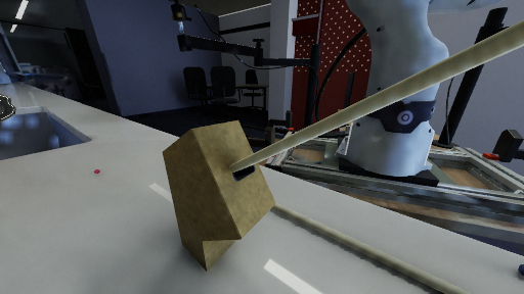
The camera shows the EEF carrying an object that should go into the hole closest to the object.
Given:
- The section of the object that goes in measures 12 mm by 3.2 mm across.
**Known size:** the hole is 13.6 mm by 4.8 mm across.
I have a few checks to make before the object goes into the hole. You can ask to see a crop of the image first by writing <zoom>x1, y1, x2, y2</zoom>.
<zoom>190, 80, 350, 240</zoom>
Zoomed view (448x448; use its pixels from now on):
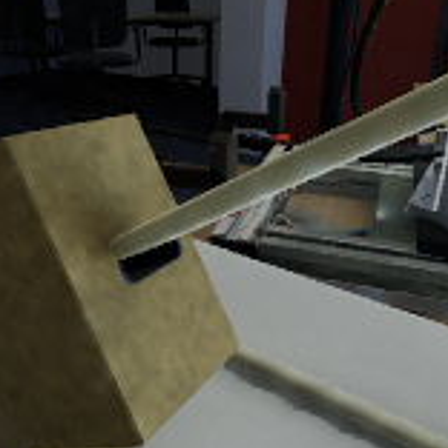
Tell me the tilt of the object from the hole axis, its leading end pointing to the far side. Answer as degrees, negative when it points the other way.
7
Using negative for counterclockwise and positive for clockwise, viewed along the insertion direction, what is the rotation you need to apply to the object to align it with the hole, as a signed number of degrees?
-5°
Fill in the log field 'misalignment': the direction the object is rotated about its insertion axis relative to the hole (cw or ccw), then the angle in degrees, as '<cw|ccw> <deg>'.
cw 5
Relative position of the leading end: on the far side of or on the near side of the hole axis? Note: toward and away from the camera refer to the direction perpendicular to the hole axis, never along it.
Near side
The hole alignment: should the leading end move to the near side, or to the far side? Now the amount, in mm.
5.2 mm to the far side
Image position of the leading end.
(133, 244)
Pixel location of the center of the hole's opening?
(152, 255)
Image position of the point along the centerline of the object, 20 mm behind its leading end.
(221, 203)
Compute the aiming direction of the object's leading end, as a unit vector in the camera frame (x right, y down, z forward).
[-0.65, 0.34, 0.68]
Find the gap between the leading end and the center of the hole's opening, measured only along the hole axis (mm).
2.1
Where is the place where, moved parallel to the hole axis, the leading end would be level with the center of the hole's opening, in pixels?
(124, 248)
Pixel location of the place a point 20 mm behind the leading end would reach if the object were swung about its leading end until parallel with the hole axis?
(233, 203)
